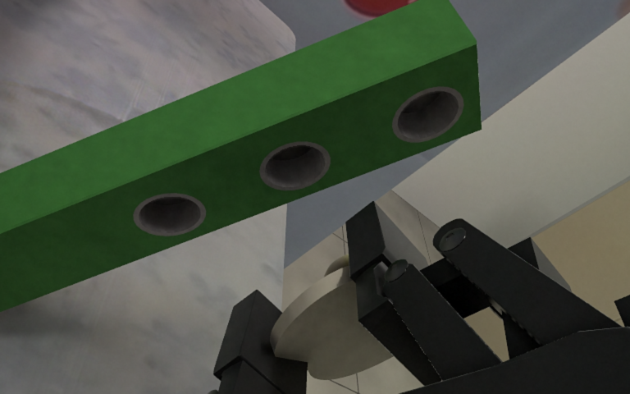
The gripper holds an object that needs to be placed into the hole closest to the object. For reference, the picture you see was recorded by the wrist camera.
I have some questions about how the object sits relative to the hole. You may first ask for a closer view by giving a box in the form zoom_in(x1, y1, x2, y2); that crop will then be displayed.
zoom_in(210, 100, 440, 330)
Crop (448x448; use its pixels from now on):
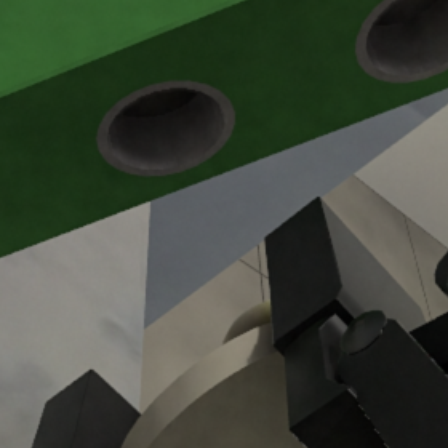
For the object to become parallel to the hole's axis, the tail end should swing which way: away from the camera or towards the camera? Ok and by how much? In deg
0°
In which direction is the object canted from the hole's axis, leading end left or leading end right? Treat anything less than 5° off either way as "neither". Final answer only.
left
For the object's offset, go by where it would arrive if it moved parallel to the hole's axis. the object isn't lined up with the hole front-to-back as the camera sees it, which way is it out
back, away from the camera
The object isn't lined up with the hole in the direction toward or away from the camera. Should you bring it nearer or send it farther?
Nearer
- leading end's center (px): (262, 316)
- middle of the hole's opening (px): (166, 130)
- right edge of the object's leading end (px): (304, 298)
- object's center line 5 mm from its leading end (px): (279, 352)
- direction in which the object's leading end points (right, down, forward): [-0.36, -0.72, 0.59]
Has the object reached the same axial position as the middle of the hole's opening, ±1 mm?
no
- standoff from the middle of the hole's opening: 25 mm
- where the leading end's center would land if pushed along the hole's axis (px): (212, 153)
